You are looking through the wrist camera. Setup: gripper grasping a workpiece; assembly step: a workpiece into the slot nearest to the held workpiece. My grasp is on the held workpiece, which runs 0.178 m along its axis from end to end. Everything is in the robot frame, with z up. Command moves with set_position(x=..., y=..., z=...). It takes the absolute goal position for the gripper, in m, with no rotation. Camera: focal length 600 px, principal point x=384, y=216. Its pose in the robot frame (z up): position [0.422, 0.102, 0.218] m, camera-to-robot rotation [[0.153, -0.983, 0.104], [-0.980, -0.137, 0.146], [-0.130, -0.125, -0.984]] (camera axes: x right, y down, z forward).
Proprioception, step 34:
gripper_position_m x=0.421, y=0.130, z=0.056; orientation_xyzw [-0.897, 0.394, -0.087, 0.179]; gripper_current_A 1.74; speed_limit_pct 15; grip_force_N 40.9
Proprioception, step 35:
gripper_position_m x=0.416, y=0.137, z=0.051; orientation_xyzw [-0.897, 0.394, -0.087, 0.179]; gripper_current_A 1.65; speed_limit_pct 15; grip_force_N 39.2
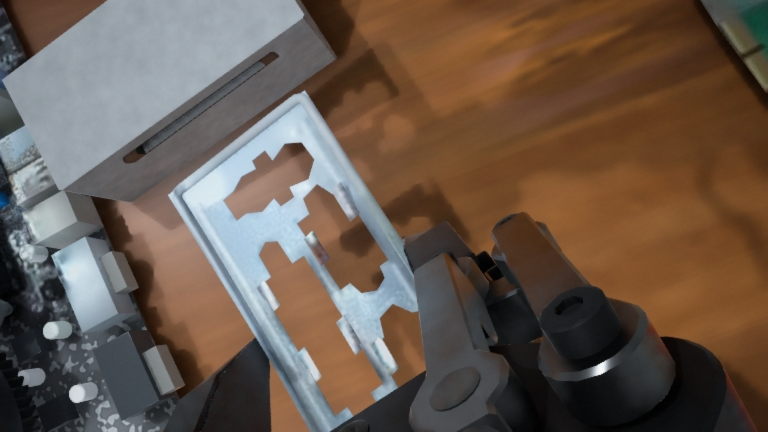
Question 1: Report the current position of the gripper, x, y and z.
x=0.416, y=0.137, z=0.051
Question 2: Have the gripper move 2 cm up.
set_position(x=0.416, y=0.137, z=0.071)
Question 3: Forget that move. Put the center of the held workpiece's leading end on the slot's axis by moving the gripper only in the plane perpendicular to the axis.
set_position(x=0.410, y=0.144, z=0.027)
